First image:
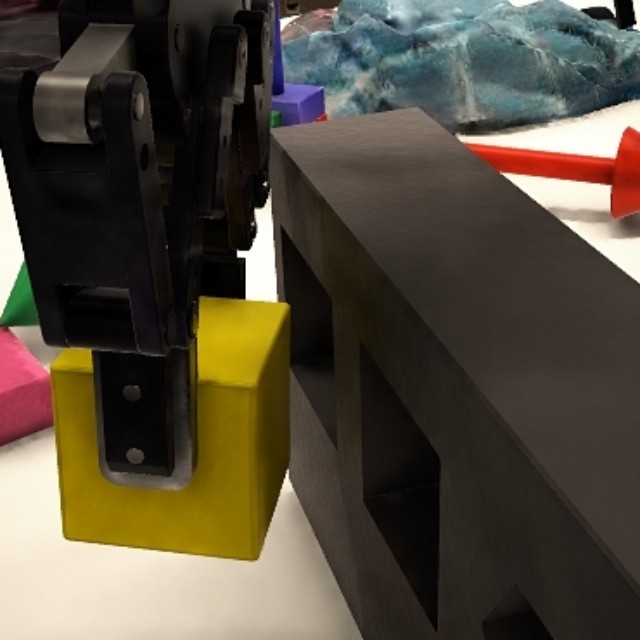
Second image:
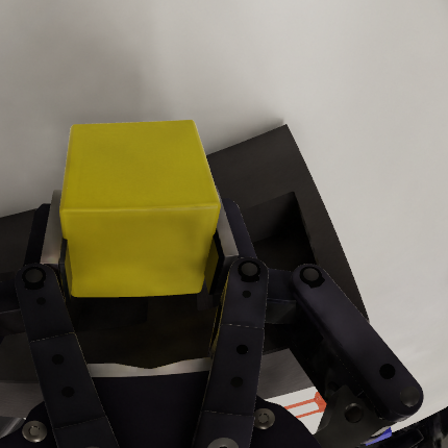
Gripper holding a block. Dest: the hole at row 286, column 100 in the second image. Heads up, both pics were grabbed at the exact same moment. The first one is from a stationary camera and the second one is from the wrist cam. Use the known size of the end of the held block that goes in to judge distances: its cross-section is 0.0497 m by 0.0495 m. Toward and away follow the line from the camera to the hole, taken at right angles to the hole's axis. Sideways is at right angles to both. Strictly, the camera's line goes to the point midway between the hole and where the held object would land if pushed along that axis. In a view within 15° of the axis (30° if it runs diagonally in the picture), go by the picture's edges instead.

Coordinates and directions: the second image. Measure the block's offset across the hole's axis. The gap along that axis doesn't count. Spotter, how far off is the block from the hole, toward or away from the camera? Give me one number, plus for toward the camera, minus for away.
+16.9 mm
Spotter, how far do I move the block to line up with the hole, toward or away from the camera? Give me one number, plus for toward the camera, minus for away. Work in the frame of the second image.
-16.9 mm
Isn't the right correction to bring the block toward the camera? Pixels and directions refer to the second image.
No
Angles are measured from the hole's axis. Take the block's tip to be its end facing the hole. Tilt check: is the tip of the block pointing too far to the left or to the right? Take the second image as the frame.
left
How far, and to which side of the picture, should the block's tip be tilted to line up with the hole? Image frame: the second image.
20° to the right
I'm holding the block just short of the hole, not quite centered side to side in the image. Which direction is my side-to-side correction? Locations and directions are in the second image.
Leftward.
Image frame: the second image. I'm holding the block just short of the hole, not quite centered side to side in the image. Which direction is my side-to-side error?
Rightward.
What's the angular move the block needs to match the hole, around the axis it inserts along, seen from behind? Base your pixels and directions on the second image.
6 degrees clockwise
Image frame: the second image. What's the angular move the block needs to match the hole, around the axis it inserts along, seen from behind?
6 degrees clockwise
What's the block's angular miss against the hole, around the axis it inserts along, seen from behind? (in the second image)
6 degrees counterclockwise
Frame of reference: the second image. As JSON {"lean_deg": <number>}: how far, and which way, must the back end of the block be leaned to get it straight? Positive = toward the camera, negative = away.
{"lean_deg": -17}
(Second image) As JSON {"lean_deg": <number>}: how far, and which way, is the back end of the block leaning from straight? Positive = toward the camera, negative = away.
{"lean_deg": 17}
